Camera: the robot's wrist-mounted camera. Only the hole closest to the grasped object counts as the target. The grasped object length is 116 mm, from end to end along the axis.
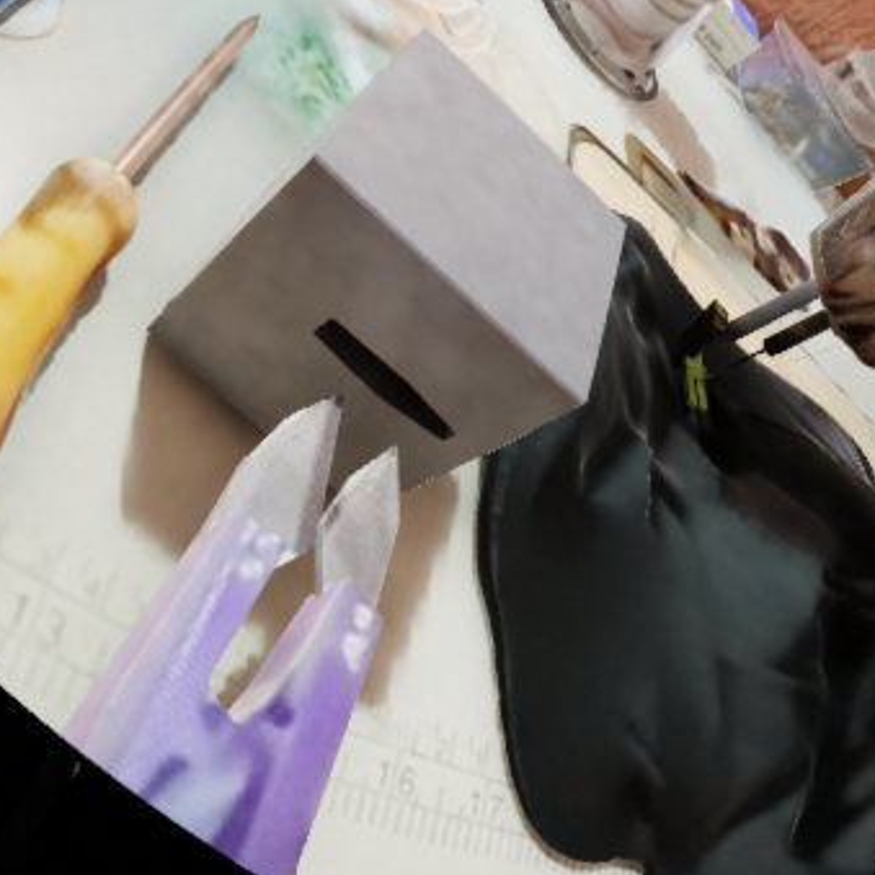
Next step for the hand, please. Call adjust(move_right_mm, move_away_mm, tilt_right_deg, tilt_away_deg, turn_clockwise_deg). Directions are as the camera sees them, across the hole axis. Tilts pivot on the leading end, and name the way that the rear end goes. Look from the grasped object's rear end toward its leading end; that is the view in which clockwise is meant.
adjust(0.0, 0.3, 0, 16, 0)
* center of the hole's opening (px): x=386, y=384
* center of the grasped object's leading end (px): x=368, y=420
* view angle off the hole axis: 49 deg
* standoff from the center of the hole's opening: 9.0 mm
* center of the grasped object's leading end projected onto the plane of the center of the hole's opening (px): x=387, y=383
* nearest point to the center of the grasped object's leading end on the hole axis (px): x=367, y=421
